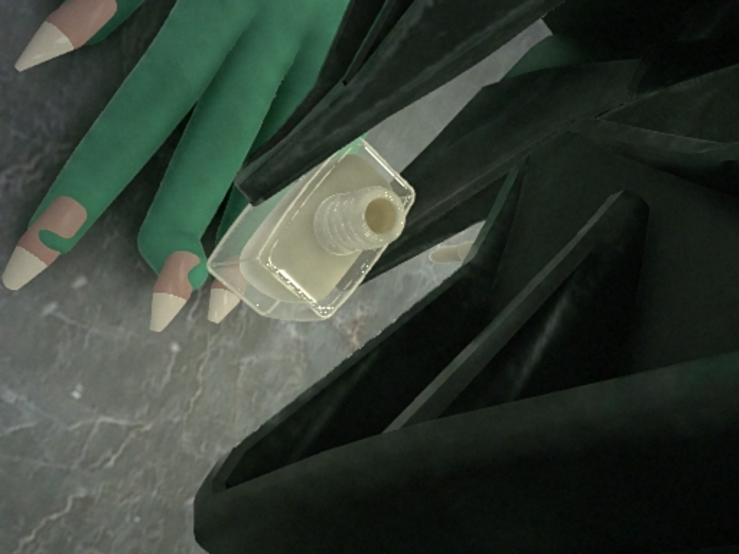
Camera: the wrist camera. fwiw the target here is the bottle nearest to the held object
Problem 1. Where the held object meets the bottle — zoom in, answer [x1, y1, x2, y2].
[290, 150, 510, 370]
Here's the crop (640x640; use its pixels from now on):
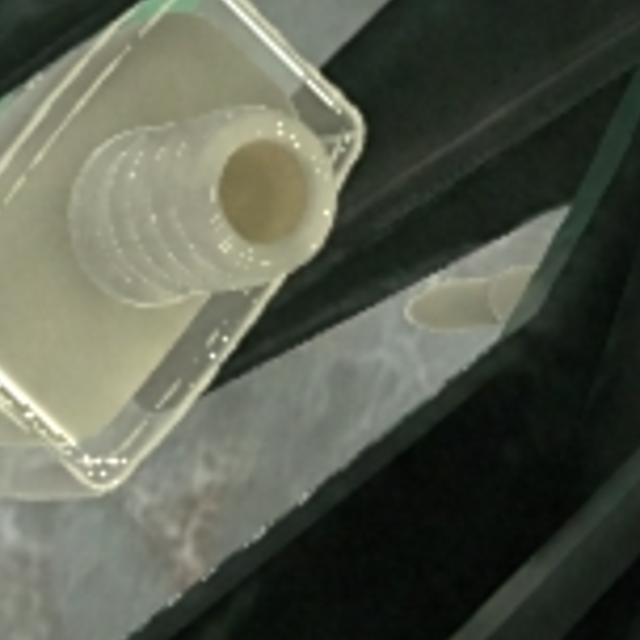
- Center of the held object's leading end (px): (420, 310)
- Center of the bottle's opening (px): (267, 191)
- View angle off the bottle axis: 35 degrees
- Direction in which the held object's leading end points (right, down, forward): [-0.48, 0.05, 0.87]
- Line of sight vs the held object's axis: 34 degrees
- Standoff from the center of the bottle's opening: 1.5 mm
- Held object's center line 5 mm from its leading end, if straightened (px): (468, 303)
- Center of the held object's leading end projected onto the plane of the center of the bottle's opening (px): (406, 312)
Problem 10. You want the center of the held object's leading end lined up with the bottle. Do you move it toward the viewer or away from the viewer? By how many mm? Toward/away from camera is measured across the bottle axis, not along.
9.0 mm toward
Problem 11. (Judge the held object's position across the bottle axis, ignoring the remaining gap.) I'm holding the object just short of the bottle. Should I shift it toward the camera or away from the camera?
I should shift it toward the camera.
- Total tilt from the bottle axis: 4 degrees
